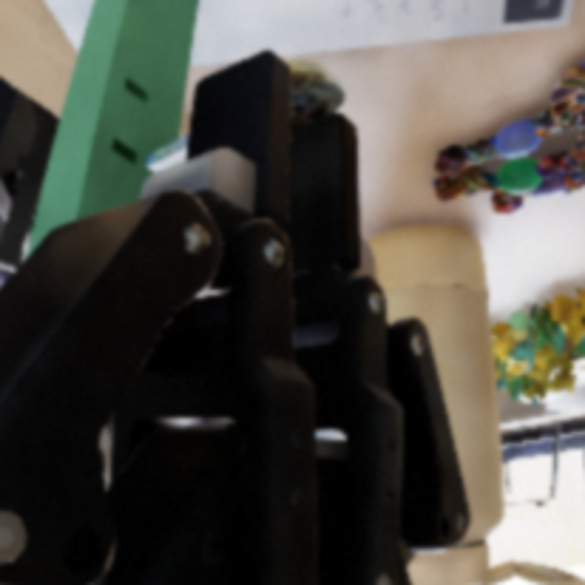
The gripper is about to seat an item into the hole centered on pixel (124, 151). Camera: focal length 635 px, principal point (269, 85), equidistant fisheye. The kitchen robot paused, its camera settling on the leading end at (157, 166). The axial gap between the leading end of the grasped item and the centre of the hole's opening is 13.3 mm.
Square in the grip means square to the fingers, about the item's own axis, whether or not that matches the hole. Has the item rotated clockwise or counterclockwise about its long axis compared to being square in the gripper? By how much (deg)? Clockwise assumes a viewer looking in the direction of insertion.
Unclear from this view: somewhere between 2° counterclockwise and 36° counterclockwise. A closer look or another angle would help.
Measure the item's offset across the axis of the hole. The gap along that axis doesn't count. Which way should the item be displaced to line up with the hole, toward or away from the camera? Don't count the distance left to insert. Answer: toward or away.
away
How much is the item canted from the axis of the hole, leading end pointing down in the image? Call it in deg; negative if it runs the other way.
6
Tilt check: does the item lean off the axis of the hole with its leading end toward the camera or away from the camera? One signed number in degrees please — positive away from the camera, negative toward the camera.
-1
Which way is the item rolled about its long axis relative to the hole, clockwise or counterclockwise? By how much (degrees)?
Can't tell exactly from this view: somewhere between 5° counterclockwise and 38° counterclockwise. I'd look again from closer, or from another side.
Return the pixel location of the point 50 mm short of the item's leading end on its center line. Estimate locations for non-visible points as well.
(318, 84)
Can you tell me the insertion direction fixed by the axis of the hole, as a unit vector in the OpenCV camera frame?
[-0.83, 0.32, 0.45]
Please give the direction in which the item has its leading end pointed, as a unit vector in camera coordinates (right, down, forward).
[-0.80, 0.42, 0.43]
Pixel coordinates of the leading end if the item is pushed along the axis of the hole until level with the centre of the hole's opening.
(121, 178)
